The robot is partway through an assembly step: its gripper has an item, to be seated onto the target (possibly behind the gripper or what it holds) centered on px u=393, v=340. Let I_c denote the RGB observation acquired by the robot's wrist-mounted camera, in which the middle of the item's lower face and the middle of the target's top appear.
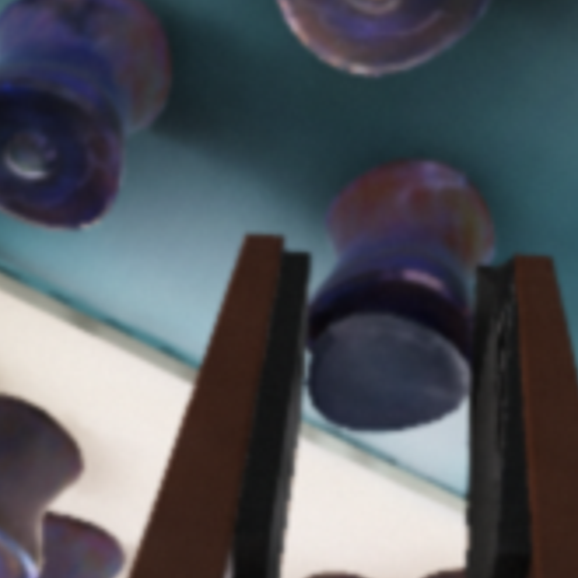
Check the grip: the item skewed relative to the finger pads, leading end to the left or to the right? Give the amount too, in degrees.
Unclear from this view: probably between 30° left and 13° right. I'd look again from closer, or from another side.
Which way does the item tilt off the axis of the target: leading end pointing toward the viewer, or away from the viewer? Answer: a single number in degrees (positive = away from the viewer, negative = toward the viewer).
4
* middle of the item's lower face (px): [385, 371]
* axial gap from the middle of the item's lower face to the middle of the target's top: 4.7 mm
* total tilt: 6°
